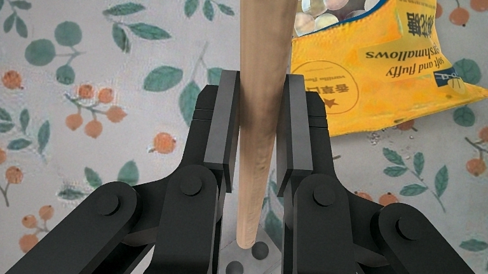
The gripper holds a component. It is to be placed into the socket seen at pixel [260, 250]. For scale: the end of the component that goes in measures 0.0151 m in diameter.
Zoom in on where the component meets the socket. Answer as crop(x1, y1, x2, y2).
crop(200, 174, 300, 274)
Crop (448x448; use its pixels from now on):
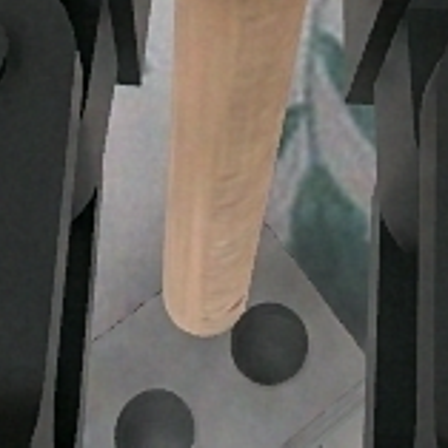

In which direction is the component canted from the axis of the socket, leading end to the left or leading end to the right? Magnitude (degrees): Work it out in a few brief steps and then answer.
Leading end at (205, 294)
50 mm back along its center line: (216, 176)
If it were straight, that would be at (175, 200)
The difference has a component of 40.3 px to the right
At about 6.92 px/mm, that's 40.3 / 6.92 = 5.8 mm
Its back end leans asin(5.8 / 50) = 7° that way, so its leading end points to the left
=> 7 degrees left

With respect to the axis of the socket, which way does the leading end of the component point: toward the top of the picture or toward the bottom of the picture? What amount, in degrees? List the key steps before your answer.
Leading end at (205, 294)
50 mm back along its center line: (216, 176)
If it were straight, that would be at (175, 200)
The difference has a component of 23.3 px toward the top of the picture
At about 6.83 px/mm, that's 23.3 / 6.83 = 3.4 mm
Its back end leans asin(3.4 / 50) = 4° that way, so its leading end points toward the bottom of the picture
=> 4 degrees down

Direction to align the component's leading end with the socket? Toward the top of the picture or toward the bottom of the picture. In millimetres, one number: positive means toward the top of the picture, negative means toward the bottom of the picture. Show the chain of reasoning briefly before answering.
Leading end at (205, 294), socket at (269, 342)
Gap along the axis ≈ 31.6 mm
Pushed straight in, it lands at (218, 336)
Its miss has a component of 7.5 px toward the top of the picture
Scale that way ≈ 5.32 px/mm
Offset = 7.5 / 5.32 = 1.4 mm
=> -1.4
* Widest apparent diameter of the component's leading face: 85 px
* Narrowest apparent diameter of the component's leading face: 83 px
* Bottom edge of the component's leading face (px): (205, 338)
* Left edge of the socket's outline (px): (229, 343)
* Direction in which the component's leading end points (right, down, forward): [-0.03, 0.65, 0.76]
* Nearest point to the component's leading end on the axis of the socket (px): (262, 301)
